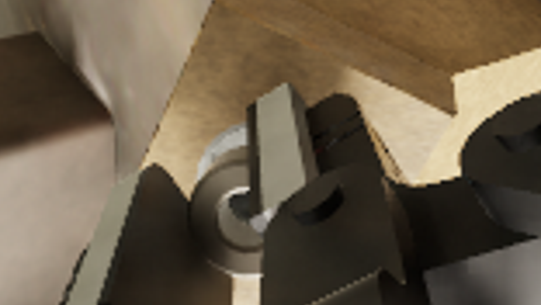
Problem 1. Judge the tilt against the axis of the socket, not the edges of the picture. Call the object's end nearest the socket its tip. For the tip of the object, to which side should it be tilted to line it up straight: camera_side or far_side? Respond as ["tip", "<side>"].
["tip", "camera_side"]

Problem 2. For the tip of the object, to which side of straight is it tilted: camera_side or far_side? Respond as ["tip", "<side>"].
["tip", "far_side"]

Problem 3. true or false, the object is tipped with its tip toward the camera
false

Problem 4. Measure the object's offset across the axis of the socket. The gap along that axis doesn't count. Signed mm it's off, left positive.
1.7 mm
